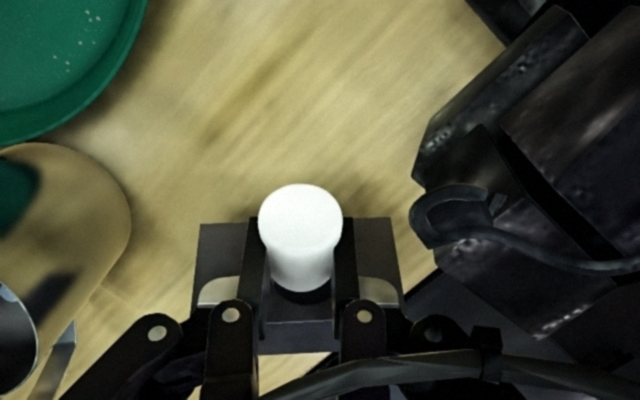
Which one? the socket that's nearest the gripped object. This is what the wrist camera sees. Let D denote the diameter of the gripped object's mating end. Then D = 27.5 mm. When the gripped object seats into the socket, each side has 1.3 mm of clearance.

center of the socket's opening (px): (306,269)
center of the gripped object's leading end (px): (301,261)
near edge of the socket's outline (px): (308,305)
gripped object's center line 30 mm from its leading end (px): (300,219)
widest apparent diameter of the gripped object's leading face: 69 px
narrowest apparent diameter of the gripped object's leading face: 62 px
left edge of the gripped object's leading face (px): (266,262)
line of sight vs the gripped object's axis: 27°
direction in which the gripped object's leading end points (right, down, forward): [-0.02, 0.57, 0.82]
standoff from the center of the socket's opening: 11.4 mm
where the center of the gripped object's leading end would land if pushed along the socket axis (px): (301,274)
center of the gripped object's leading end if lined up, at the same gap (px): (306,256)
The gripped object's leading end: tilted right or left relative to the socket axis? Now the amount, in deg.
0°
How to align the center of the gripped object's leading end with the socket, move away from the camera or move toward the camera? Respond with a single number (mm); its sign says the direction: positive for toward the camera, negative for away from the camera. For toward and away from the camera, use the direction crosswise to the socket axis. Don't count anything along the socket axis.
-1.7
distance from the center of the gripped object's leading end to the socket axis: 2.7 mm
